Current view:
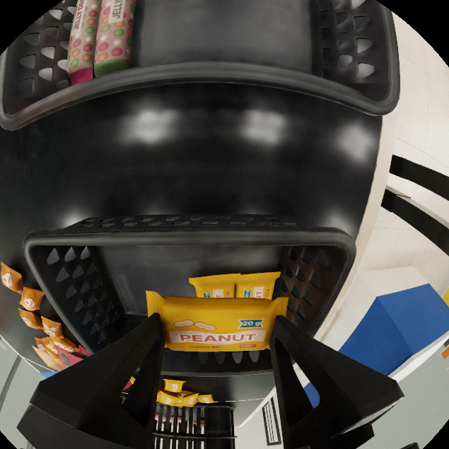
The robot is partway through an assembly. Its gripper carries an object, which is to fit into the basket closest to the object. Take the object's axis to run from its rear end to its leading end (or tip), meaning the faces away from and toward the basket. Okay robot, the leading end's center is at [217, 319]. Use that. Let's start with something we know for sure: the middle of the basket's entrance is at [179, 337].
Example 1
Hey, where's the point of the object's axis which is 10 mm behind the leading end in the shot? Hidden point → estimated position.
[217, 332]
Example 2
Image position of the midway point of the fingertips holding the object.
[217, 319]
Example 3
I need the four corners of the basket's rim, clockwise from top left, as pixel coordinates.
[23, 245], [353, 245], [286, 368], [101, 362]
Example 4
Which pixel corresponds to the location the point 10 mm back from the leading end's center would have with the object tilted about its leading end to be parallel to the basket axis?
[218, 334]
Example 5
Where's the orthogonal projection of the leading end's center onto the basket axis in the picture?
[178, 341]
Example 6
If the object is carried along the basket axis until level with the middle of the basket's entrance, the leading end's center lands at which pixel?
[217, 314]
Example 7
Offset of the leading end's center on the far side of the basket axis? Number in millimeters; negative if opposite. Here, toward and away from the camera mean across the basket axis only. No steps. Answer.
-27.7
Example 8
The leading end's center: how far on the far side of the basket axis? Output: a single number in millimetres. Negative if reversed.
-27.7
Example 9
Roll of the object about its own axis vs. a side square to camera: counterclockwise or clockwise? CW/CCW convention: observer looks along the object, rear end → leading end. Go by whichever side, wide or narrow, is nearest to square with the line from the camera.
clockwise
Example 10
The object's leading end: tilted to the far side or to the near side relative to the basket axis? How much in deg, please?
far side, 10°
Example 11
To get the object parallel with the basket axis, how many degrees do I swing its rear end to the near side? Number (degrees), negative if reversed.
-10
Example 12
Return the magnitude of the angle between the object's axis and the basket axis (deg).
10°
